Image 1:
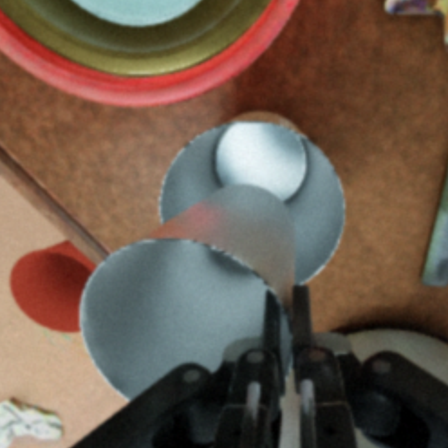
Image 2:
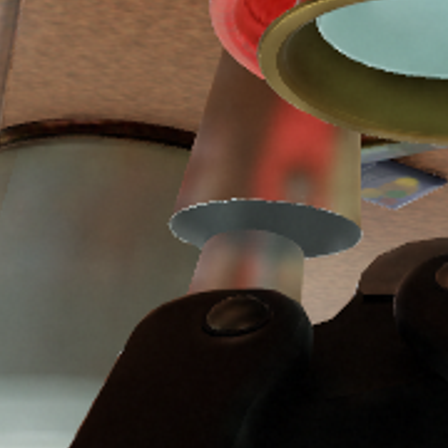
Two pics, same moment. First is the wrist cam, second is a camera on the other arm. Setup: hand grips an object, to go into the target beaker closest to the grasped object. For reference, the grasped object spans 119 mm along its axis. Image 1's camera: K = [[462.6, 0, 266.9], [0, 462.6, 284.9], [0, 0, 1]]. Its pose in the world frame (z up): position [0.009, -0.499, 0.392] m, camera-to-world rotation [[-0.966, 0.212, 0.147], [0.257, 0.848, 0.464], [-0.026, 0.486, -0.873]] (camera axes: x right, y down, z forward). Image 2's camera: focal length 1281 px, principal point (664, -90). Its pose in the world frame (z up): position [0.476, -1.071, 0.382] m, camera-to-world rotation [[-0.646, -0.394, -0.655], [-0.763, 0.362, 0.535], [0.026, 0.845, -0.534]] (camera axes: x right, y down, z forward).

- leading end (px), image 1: (247, 231)
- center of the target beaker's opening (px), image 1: (252, 217)
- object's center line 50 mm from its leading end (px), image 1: (227, 265)
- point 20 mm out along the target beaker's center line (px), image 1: (250, 230)
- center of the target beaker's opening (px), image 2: (267, 231)
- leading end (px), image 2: (255, 248)
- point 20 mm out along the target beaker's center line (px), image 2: (262, 264)
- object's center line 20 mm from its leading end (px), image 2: (249, 280)
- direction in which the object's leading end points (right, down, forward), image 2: [-0.01, -0.77, 0.64]
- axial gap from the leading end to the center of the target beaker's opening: 10 mm
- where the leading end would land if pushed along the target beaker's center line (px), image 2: (258, 231)
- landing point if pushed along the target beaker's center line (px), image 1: (248, 224)
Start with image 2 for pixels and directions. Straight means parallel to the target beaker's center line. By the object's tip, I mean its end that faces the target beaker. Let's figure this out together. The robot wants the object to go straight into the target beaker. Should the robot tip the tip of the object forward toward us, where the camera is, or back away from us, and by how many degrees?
Forward toward us, 7 degrees.
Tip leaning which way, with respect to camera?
Away from the camera.
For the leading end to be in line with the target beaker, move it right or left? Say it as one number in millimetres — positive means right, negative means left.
5
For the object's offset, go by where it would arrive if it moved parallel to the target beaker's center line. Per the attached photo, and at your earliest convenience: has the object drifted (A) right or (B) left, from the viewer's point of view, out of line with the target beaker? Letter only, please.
B
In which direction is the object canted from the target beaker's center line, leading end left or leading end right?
right
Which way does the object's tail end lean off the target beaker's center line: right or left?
left
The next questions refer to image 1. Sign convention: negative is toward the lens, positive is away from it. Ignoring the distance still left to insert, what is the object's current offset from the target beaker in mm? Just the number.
5
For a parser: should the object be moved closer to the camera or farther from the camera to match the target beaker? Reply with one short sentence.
It should be moved closer to the camera.
